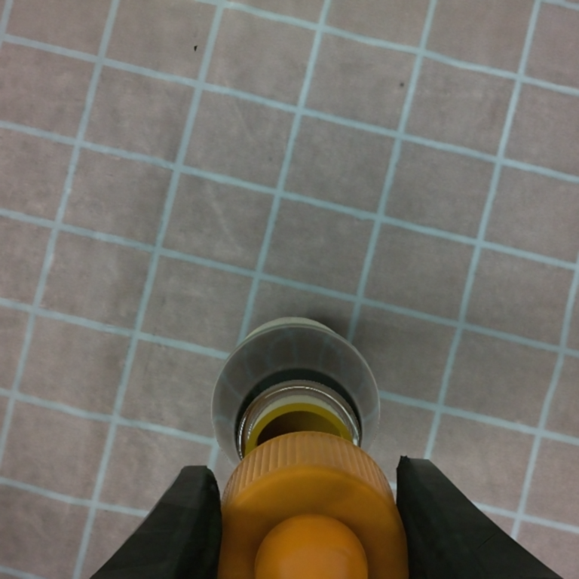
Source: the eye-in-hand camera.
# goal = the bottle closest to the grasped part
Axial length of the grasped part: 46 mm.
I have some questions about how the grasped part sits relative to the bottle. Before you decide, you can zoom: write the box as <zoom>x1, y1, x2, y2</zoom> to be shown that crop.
<zoom>100, 269, 410, 579</zoom>
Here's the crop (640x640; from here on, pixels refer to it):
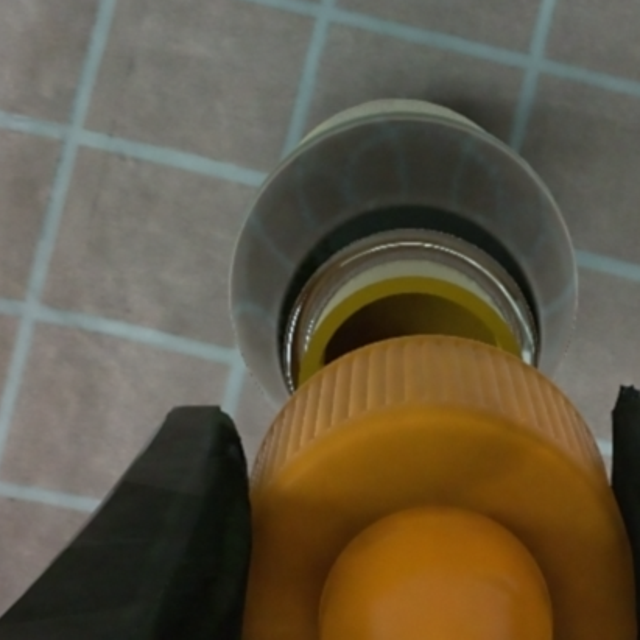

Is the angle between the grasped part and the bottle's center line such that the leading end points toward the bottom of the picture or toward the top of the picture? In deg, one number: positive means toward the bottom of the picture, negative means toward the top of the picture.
-3

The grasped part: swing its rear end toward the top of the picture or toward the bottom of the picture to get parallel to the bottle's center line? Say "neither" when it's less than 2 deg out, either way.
Up

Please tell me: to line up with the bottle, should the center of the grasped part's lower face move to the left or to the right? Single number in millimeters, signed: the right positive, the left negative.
-1

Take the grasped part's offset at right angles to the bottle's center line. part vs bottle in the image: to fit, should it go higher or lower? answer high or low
high

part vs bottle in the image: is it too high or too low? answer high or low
low
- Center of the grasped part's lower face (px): (428, 512)
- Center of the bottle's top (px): (412, 391)
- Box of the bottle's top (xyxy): [298, 276, 528, 505]
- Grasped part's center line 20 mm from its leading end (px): (438, 622)
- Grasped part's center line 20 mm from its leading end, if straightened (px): (438, 606)
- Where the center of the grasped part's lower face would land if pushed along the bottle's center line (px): (418, 414)
